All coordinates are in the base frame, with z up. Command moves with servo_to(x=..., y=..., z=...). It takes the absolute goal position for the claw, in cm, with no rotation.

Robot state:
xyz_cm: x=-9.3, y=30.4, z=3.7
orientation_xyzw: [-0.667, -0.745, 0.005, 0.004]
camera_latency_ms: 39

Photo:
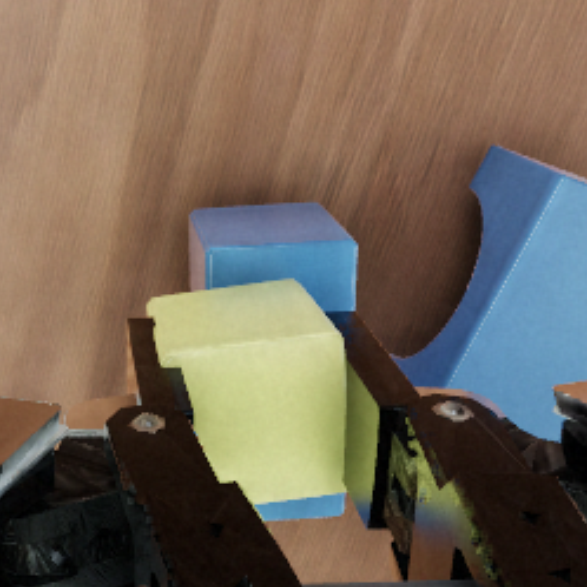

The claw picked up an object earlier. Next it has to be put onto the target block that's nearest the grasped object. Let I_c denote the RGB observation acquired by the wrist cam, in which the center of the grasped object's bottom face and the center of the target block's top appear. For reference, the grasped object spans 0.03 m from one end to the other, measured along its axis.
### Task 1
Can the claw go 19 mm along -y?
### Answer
servo_to(x=-9.3, y=28.5, z=3.7)
